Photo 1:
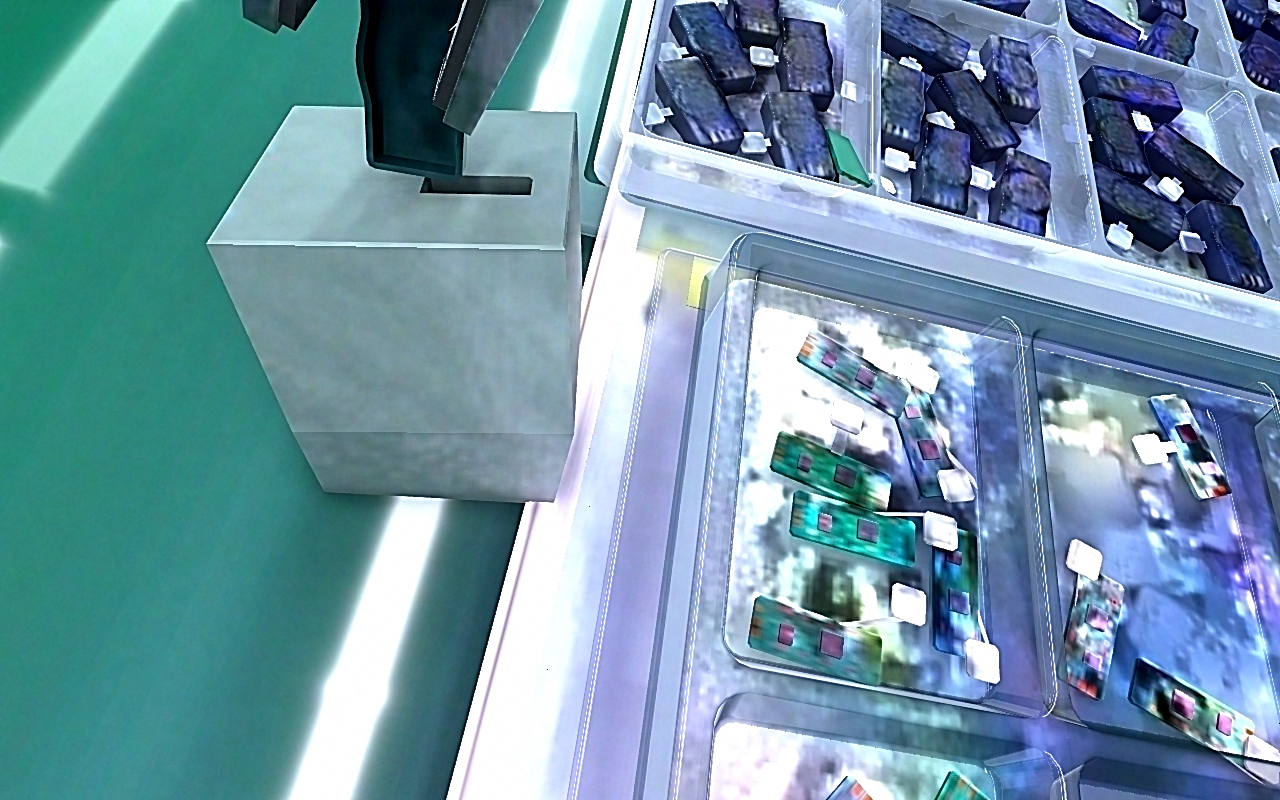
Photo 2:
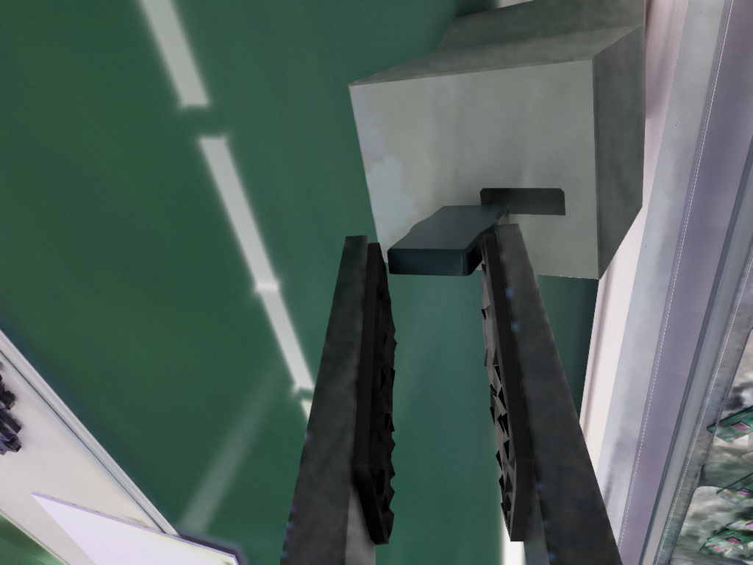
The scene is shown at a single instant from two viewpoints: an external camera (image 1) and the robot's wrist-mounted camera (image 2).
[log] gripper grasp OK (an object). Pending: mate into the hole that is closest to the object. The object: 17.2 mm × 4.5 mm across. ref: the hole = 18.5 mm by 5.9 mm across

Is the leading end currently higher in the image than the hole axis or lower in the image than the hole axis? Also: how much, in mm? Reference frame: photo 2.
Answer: lower, 3.7 mm

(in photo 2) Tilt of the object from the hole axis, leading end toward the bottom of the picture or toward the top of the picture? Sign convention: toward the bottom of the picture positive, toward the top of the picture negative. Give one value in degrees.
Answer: +8

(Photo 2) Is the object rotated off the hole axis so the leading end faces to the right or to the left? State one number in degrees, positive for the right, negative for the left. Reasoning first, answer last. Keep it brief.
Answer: Leading end at (475, 214)
30 mm back along its center line: (431, 257)
If it were straight, that would be at (409, 274)
The difference has a component of 20.5 px to the right
At about 5.16 px/mm, that's 20.5 / 5.16 = 4.0 mm
Its back end leans asin(4.0 / 30) = 8° that way, so its leading end points to the left
So: -8
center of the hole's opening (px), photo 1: (477, 184)
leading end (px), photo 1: (417, 169)
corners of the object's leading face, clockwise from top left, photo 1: (373, 155), (466, 171), (461, 183), (366, 167)
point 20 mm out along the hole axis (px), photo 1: (460, 67)
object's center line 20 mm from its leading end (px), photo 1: (418, 42)
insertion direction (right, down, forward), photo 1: [-0.03, 0.69, 0.73]
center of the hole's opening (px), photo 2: (521, 201)
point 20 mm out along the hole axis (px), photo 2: (484, 237)
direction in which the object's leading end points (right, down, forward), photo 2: [0.40, -0.34, 0.85]
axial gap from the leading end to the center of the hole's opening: 3.8 mm
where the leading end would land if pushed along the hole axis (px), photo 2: (482, 208)
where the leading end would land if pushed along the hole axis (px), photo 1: (421, 189)
